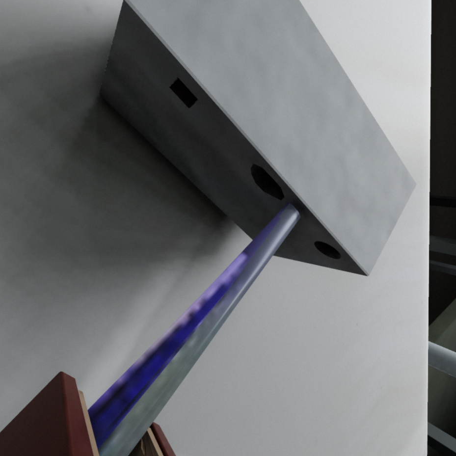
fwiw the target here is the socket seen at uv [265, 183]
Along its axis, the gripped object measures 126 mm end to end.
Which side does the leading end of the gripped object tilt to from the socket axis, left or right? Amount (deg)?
6 degrees right
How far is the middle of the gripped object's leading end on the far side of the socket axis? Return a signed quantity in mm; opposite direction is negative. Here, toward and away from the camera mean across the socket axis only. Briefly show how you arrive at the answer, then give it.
Leading end at [294, 210], socket at [265, 183]
Gap along the axis ≈ 1.2 mm
Pushed straight in, it lands at [296, 206]
Its miss has a component of 1.7 px away from the camera
Scale that way ≈ 1.67 px/mm
Offset = 1.7 / 1.67 = 1.0 mm
=> 1.0
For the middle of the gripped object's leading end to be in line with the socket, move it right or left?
Left
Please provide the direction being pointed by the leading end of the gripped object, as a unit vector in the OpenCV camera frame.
[0.64, -0.70, 0.31]
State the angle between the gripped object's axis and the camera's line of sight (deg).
66
